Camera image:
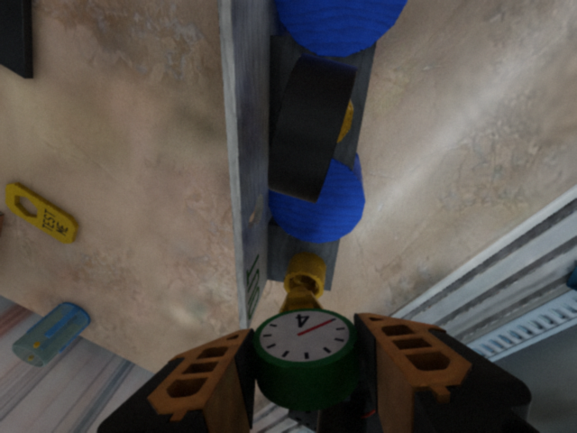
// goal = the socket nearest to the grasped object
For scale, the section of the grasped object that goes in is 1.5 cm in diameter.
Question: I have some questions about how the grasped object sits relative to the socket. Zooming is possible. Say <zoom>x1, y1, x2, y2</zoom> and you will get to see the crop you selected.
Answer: <zoom>240, 250, 360, 370</zoom>
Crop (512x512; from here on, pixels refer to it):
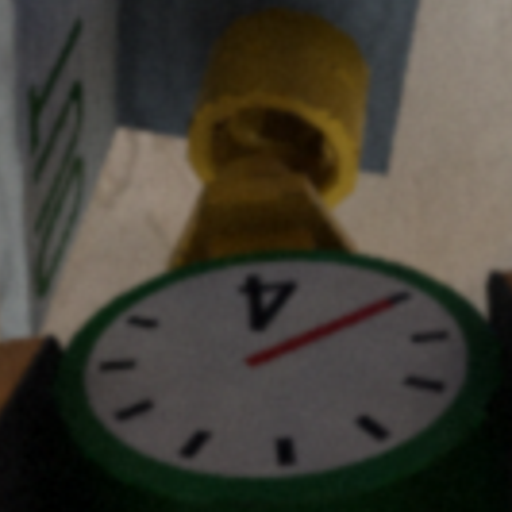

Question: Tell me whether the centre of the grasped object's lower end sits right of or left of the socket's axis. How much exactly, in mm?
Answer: Left, 1.4 mm

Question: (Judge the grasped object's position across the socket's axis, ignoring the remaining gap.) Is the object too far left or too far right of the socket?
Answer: left

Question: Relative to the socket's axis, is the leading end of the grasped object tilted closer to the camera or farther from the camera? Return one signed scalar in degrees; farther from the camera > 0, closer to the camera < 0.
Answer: 25

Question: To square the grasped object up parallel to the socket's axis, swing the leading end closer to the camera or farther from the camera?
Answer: Closer

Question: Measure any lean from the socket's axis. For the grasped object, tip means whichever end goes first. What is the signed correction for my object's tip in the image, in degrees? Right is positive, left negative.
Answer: 8°

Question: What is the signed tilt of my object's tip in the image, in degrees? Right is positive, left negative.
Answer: -8°

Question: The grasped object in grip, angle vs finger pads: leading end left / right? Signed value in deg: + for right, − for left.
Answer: -1
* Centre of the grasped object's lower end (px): [254, 195]
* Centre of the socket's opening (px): [271, 159]
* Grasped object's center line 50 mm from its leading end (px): [274, 368]
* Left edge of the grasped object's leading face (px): [211, 186]
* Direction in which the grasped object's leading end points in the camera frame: [0.00, -0.11, 0.99]
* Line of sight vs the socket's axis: 45°
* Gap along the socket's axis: 7.9 mm
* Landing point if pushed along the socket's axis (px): [262, 159]
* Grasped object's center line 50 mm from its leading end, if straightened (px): [190, 494]
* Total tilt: 26°
